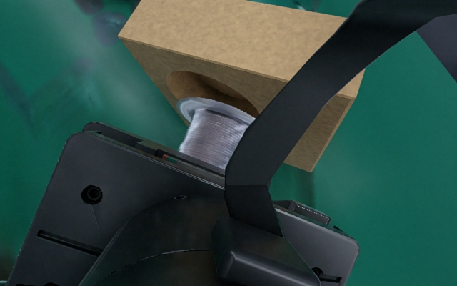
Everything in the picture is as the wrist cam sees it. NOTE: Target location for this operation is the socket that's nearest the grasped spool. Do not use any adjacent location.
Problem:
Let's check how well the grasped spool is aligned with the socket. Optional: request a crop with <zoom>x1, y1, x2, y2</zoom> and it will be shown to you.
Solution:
<zoom>120, 40, 350, 270</zoom>
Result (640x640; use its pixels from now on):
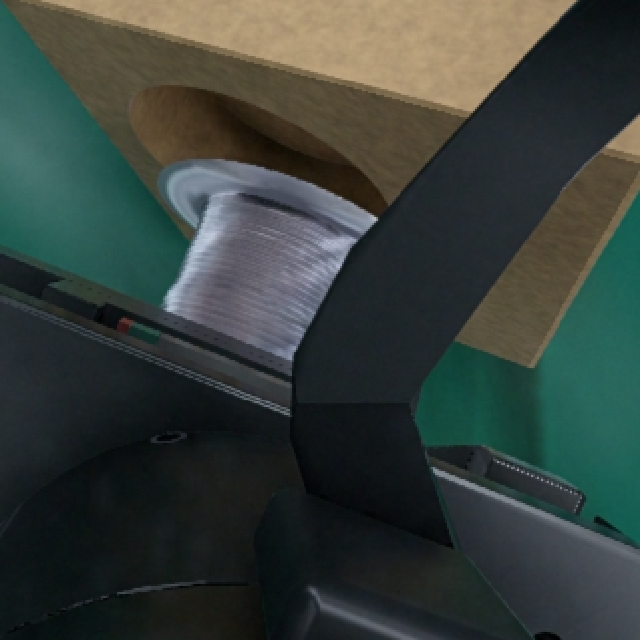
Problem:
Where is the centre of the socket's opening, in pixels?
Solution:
[258, 177]
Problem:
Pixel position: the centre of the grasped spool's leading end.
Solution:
[286, 230]
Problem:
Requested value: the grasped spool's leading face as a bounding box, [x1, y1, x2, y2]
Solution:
[159, 154, 418, 290]
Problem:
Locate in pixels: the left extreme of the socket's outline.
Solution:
[127, 112]
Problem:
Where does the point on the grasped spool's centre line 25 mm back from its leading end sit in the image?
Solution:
[249, 323]
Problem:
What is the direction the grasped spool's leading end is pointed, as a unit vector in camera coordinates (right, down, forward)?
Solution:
[0.34, -0.90, 0.28]
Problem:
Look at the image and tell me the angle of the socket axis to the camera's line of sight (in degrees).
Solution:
68°
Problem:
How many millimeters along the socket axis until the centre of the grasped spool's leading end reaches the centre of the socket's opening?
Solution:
6.9 mm
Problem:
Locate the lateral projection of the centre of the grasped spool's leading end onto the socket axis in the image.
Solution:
[246, 201]
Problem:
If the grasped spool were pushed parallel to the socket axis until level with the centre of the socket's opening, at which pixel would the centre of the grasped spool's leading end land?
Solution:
[297, 207]
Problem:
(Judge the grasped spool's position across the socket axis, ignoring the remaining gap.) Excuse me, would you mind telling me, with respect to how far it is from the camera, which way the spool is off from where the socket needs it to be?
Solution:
Too far from the camera
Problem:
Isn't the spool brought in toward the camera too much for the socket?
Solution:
No
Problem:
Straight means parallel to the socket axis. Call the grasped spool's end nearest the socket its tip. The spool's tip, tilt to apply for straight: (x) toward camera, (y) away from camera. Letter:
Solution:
x
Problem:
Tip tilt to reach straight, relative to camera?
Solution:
2° toward the camera.
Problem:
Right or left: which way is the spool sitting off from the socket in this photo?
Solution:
right
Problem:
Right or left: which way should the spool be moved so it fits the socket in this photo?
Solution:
left
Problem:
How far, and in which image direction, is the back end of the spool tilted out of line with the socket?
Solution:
3° to the right
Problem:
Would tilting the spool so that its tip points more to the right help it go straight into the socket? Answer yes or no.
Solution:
yes
